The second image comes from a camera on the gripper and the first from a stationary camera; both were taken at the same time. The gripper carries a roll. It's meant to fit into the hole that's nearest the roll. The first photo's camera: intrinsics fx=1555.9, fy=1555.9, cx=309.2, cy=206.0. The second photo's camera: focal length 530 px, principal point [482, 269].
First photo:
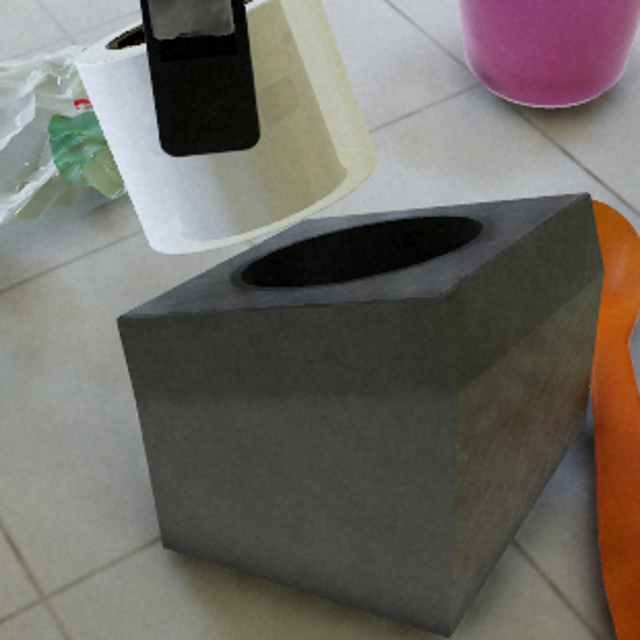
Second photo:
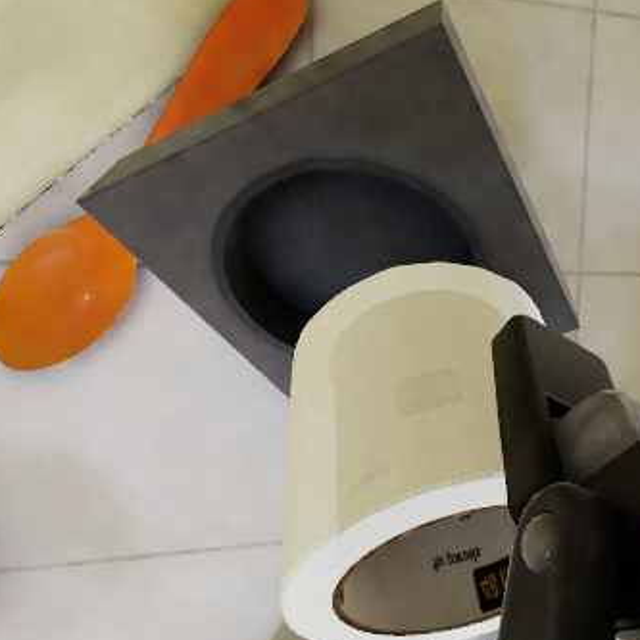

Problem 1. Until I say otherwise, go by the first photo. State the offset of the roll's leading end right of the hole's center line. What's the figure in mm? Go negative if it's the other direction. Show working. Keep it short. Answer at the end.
Leading end at [264, 201], hole at [361, 249]
Gap along the axis ≈ 16.6 mm
Pushed straight in, it lands at [279, 267]
Its miss has a component of 84.3 px left
Scale that way ≈ 4.14 px/mm
Offset = 84.3 / 4.14 = 20.4 mm
=> -20.4
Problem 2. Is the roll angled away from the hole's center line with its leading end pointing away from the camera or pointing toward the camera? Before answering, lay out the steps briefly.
If it were straight, the roll would be seen about 81° from end-on
It's seen about 75° from end-on
Its rear end leans 81 - 75 = 6° toward the camera, so its leading end points away from the camera
=> away
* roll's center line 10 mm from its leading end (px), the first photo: [249, 163]
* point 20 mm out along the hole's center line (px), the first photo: [344, 169]
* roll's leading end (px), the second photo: [424, 361]
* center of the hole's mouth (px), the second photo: [353, 279]
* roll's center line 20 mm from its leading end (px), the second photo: [439, 433]
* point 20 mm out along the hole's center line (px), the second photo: [341, 339]
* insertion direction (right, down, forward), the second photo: [-0.06, -0.62, 0.78]
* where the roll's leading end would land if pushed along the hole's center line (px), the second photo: [426, 312]
